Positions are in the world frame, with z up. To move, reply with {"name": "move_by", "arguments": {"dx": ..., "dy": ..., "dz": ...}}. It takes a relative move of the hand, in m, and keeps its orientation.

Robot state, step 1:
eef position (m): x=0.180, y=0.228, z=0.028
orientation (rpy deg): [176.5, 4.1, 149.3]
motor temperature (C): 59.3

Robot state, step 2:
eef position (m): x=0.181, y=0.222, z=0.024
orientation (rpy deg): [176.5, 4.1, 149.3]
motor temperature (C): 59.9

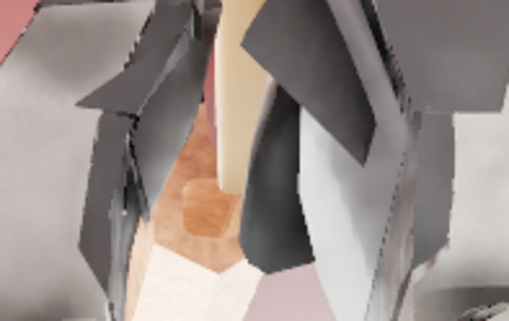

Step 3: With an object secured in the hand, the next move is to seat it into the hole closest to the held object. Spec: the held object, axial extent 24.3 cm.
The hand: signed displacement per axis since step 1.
x=0.001, y=-0.006, z=-0.004
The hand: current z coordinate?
0.024 m
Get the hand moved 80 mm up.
{"name": "move_by", "arguments": {"dx": 0.000, "dy": 0.000, "dz": 0.080}}
